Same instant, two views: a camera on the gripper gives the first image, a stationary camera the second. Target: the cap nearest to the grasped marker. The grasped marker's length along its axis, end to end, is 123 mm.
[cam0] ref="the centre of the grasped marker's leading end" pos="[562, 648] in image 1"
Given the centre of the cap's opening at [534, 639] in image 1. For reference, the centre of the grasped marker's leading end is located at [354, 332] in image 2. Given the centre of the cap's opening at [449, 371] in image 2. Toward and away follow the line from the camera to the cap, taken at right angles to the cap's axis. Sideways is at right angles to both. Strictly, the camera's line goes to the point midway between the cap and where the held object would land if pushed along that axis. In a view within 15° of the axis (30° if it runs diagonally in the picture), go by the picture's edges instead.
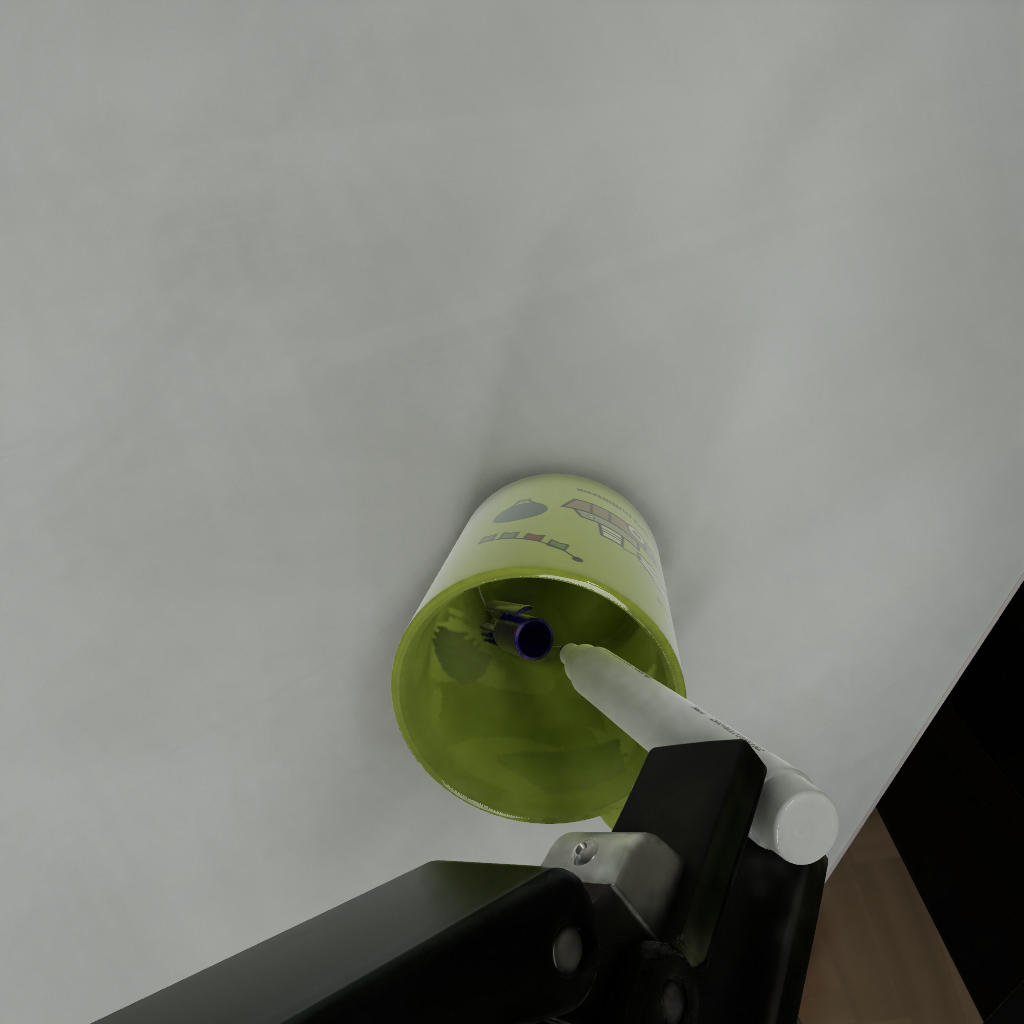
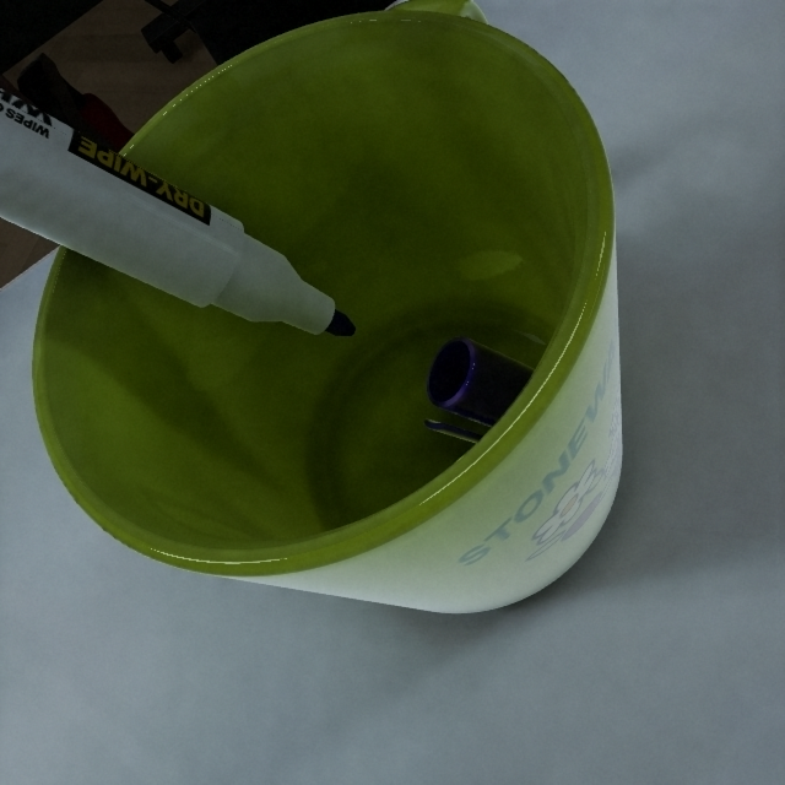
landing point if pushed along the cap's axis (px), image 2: [449, 371]
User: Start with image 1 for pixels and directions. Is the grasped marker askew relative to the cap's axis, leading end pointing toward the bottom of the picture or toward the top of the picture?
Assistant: up
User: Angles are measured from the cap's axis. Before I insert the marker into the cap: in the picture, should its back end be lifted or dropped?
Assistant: Lifted
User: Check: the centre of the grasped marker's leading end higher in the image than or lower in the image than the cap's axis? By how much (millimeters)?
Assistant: 0.0 mm
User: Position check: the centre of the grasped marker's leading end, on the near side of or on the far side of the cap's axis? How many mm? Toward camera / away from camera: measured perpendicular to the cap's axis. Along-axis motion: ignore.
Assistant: near side, 0.2 mm
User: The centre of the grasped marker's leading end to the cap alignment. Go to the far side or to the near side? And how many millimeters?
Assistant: far side, 0.2 mm
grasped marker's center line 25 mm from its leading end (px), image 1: [590, 668]
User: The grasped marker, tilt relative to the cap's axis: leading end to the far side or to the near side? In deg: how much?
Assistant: far side, 5°
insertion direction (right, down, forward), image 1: [-0.38, 0.03, 0.93]
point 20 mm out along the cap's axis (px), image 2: [367, 337]
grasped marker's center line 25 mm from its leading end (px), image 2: [237, 273]
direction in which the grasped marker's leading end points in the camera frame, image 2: [0.73, 0.32, 0.61]
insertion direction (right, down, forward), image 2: [0.82, 0.31, 0.49]
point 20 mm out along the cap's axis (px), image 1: [559, 647]
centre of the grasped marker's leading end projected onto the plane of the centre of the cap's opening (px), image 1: [534, 639]
